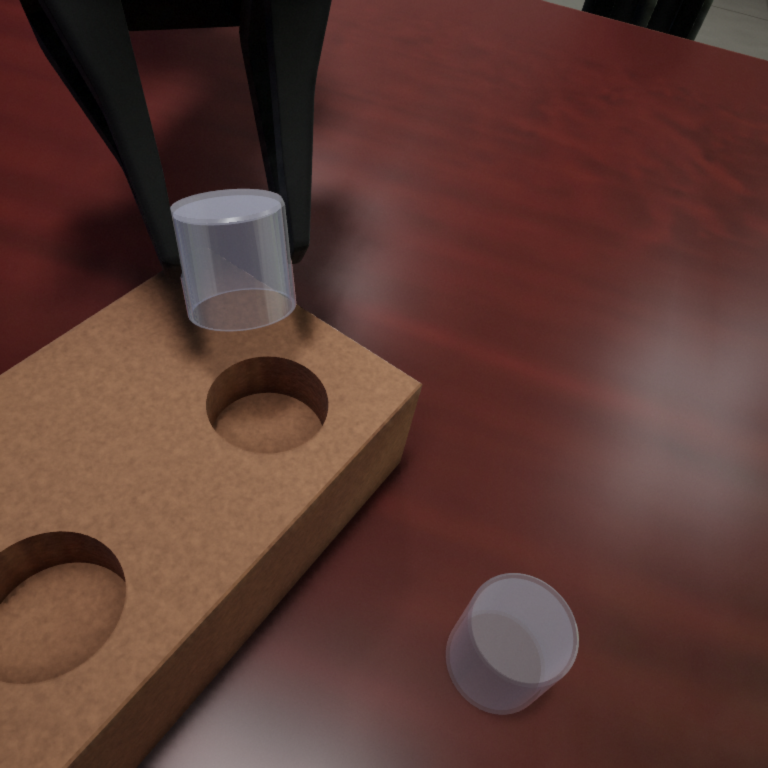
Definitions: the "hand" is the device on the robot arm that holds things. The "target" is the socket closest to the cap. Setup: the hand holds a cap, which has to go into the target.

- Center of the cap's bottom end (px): x=242, y=308
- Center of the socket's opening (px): x=268, y=402
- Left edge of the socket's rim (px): x=205, y=403
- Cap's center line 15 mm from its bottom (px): x=233, y=246
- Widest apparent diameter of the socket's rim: 122 px
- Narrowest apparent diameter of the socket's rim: 97 px
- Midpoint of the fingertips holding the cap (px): x=237, y=266
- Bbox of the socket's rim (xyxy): [206, 356, 328, 453]
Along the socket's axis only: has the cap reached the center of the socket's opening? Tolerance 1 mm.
No
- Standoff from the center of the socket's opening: 14.1 mm
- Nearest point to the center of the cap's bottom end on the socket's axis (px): x=268, y=364
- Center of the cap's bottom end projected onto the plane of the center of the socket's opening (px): x=244, y=348
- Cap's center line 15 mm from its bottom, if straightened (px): x=240, y=259
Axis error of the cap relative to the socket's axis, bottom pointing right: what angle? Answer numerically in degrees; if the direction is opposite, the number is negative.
6.3
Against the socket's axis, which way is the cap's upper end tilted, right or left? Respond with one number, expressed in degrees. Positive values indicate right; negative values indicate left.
-6.3
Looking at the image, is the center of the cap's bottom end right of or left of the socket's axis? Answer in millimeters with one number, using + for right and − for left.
-5.4
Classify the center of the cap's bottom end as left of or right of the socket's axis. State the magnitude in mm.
5.4 mm left
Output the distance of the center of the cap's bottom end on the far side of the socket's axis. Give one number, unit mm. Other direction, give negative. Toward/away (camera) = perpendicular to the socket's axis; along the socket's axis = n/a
17.2
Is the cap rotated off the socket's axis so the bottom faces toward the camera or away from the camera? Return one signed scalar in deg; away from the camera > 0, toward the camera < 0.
-22.3
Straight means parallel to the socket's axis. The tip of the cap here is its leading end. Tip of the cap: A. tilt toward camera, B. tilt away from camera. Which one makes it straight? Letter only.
B
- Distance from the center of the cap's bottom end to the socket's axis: 18.0 mm
